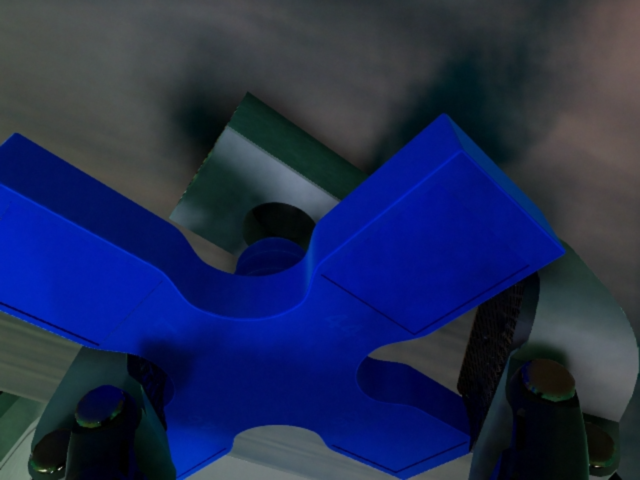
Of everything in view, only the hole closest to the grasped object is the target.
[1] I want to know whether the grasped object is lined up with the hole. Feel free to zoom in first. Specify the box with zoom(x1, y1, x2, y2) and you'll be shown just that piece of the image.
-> zoom(100, 150, 430, 480)
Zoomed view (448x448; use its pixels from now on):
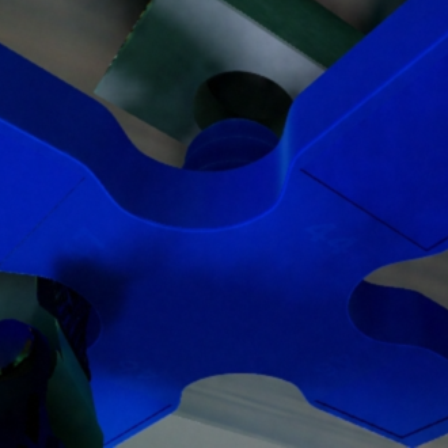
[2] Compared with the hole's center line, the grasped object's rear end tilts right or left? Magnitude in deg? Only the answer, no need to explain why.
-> Right, 6.9°
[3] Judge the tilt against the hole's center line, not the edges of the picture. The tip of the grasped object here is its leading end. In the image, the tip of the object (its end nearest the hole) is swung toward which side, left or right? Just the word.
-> left
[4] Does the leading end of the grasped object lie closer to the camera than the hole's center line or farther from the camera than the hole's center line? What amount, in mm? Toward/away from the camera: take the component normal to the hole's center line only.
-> Farther, 5.1 mm
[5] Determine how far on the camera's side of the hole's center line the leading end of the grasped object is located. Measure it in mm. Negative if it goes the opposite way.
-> -5.1
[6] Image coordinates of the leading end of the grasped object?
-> [240, 146]
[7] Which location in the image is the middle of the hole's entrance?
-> [244, 114]
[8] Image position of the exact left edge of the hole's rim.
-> [192, 100]
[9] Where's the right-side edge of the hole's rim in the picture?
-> [296, 129]
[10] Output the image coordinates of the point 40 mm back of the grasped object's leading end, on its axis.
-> [224, 310]
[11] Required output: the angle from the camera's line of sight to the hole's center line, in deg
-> 41.2°
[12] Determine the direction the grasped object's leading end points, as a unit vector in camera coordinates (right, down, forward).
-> [-0.01, -0.65, 0.76]
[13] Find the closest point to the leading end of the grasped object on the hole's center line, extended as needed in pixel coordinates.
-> [240, 128]
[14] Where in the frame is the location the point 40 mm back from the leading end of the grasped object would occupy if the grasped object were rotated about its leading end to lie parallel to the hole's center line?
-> [194, 308]
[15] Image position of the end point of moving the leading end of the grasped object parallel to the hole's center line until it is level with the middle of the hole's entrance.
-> [243, 132]
